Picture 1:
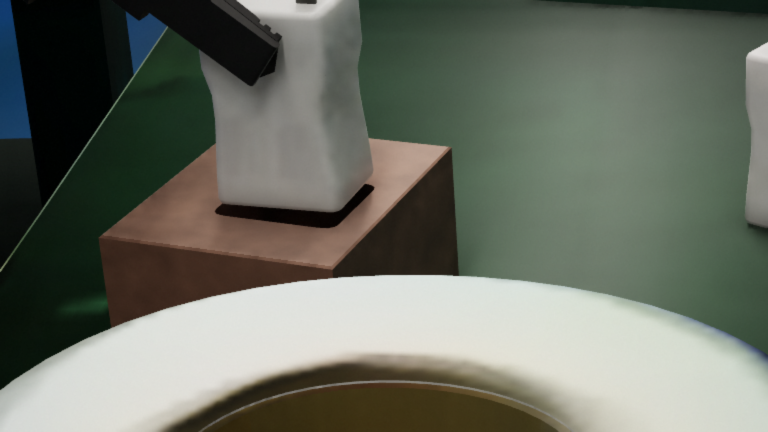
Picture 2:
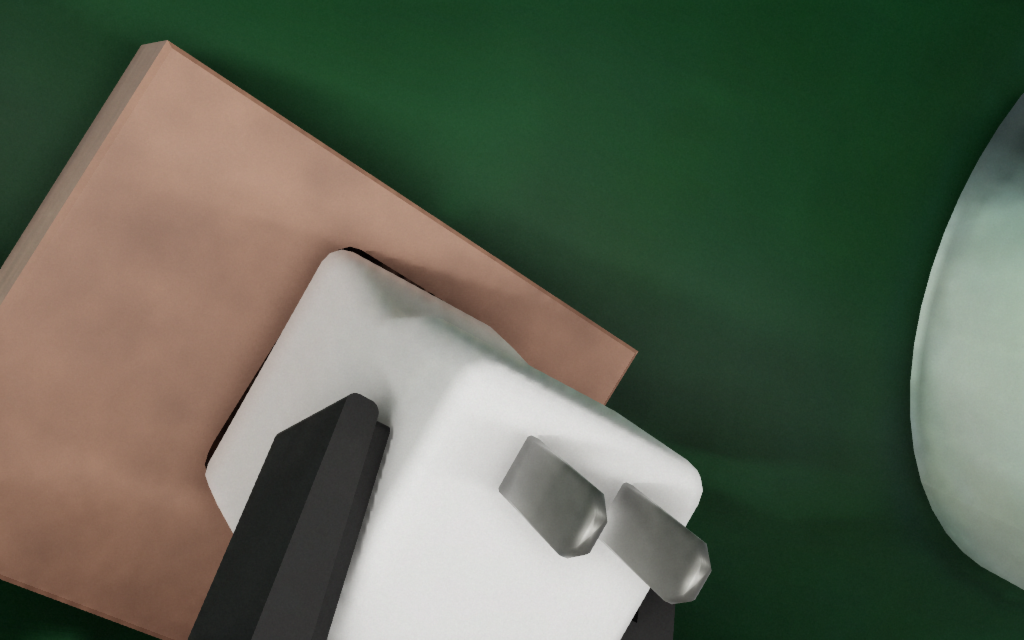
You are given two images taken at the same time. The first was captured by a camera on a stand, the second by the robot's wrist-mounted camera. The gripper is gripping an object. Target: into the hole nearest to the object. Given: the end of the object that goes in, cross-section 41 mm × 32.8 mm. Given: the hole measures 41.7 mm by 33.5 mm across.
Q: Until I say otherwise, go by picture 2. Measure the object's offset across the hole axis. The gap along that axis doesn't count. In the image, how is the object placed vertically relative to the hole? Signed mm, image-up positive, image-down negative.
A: +1.1 mm
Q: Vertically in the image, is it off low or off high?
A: High
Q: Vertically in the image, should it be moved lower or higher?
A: Lower
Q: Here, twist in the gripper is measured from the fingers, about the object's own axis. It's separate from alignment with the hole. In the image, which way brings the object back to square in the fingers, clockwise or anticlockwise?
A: clockwise
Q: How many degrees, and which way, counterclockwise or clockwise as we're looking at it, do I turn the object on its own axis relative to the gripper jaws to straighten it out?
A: 2.0 degrees clockwise
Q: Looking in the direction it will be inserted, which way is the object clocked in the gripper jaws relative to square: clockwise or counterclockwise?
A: Counterclockwise
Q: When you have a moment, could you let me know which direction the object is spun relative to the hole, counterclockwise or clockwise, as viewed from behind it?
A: Counterclockwise
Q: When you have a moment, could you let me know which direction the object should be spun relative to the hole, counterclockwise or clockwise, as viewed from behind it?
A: Clockwise
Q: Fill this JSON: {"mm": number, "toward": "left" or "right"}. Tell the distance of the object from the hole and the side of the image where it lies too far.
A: {"mm": 1.3, "toward": "left"}
